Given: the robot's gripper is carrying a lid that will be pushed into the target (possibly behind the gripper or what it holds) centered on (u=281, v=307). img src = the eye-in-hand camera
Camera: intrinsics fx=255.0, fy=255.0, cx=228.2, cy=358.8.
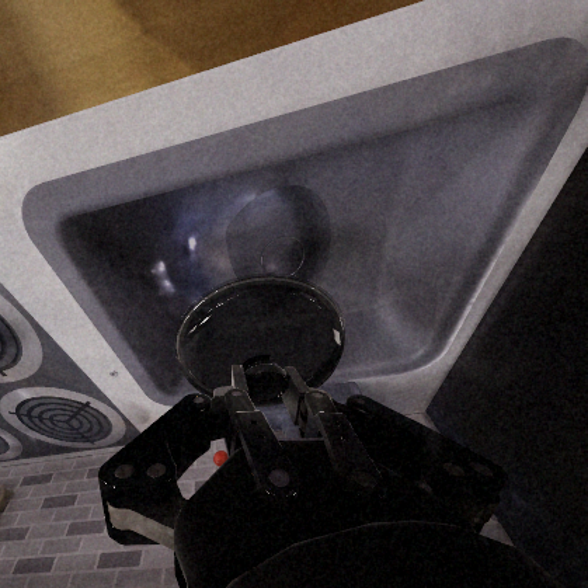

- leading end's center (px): [258, 349]
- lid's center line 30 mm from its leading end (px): [263, 381]
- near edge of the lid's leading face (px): [237, 275]
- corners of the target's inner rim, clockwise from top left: [48, 221], [557, 86], [424, 360], [166, 399]
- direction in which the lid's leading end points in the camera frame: [-0.03, -0.71, 0.70]
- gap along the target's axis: 9.0 mm
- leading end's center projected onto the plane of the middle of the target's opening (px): [257, 341]
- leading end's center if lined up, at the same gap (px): [283, 315]
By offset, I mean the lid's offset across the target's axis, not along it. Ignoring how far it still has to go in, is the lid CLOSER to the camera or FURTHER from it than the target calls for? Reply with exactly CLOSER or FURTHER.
FURTHER
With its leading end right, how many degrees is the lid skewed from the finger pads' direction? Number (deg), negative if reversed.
-0.3
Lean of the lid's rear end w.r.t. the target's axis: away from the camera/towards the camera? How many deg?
away, 0.2 degrees
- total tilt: 0.2 degrees
